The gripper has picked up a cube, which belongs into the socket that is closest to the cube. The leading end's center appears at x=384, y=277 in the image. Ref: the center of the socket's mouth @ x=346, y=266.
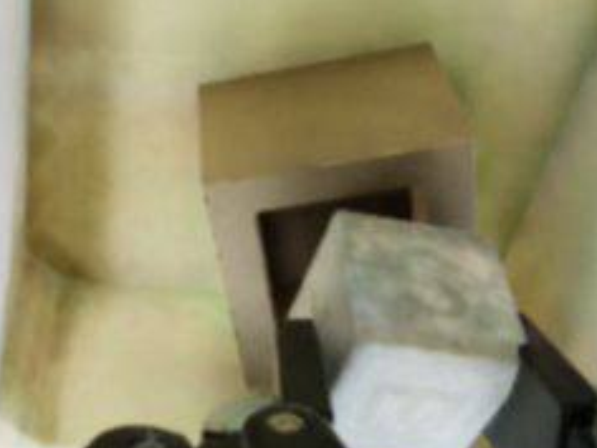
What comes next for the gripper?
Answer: Tilt the cube's rear end 2 degrees to the right and 8 degrees nearer to the camera, pivoting on its leading end. Twist it 24 degrees anticlockwise, as seen from its rear end. Move the cube 6.3 mm to the left. Then push it straight in.
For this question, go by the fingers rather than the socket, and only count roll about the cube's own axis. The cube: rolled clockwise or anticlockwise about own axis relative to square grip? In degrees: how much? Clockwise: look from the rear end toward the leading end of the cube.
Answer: clockwise, 14 degrees
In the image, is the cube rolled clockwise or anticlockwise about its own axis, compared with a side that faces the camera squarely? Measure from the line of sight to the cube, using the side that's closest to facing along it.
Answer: clockwise
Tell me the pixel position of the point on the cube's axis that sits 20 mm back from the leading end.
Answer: x=402, y=361
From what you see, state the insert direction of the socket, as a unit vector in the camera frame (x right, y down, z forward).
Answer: [-0.03, -0.65, 0.76]
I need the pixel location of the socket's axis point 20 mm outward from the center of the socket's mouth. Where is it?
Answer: x=362, y=335
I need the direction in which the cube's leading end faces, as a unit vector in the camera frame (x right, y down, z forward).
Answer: [-0.03, -0.75, 0.66]
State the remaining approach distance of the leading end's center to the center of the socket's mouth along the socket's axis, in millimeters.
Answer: 6.1 mm
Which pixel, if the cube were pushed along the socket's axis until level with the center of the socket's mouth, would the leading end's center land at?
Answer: x=379, y=258
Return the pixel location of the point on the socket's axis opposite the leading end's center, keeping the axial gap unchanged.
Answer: x=351, y=285
